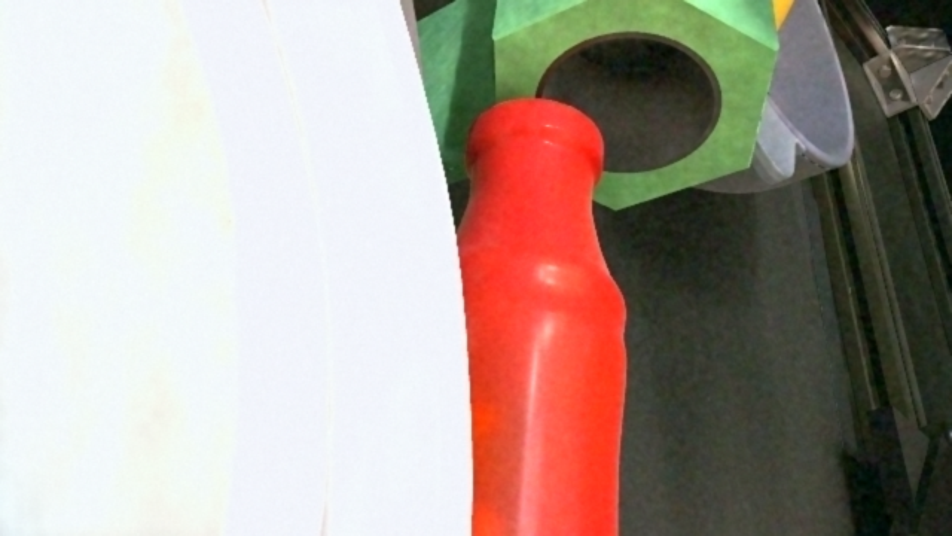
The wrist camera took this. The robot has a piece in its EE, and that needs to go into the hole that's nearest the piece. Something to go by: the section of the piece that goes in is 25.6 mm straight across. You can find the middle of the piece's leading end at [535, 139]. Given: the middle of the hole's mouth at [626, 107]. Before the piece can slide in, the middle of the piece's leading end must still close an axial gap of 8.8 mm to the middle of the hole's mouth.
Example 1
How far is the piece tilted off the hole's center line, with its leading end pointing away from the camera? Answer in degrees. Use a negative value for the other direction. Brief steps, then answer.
If it were straight, the piece would be seen about 43° from end-on
It's seen about 52° from end-on
Its tail end leans 52 - 43 = 9° away from the camera, so its leading end points towards the camera
Answer: -9
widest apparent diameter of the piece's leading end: 135 px
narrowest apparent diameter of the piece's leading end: 85 px
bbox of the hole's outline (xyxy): [541, 37, 714, 168]
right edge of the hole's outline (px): [713, 110]
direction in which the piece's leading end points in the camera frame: [0.10, -0.85, 0.51]
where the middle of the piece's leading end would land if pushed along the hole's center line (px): [539, 101]
